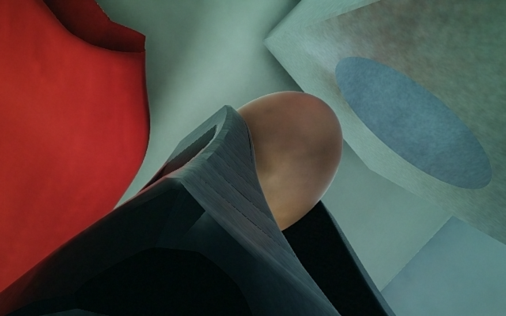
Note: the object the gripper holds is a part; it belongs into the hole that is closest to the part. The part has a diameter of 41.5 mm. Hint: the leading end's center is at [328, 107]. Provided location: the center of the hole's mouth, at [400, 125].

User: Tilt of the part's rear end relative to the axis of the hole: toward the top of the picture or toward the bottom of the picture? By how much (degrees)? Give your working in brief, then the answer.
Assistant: Leading end at [328, 107]
30 mm back along its center line: [262, 169]
If it were straight, that would be at [263, 170]
The difference has a component of 2.2 px toward the top of the picture
At about 2.97 px/mm, that's 2.2 / 2.97 = 0.7 mm
Its rear end leans asin(0.7 / 30) = 1° that way, so its leading end points toward the bottom of the picture
Answer: up, 1 deg
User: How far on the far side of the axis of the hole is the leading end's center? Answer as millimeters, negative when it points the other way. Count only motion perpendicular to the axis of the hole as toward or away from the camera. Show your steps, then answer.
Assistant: Leading end at [328, 107], hole at [400, 125]
Gap along the axis ≈ 4.4 mm
Pushed straight in, it lands at [338, 97]
Its miss has a component of 21.8 px further from the camera
Scale that way ≈ 1.09 px/mm
Offset = 21.8 / 1.09 = 20.0 mm
Answer: 20.0
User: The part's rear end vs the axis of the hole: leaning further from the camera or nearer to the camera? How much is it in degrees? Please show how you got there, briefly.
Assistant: If it were straight, the part would be seen about 77° from end-on
It's seen about 77° from end-on
Its rear end leans 77 - 77 = 0°
Answer: 0 deg
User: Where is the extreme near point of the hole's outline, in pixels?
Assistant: [444, 103]
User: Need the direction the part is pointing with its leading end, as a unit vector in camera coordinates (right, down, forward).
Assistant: [0.73, -0.68, -0.07]
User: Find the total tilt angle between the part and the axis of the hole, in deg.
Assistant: 2 deg
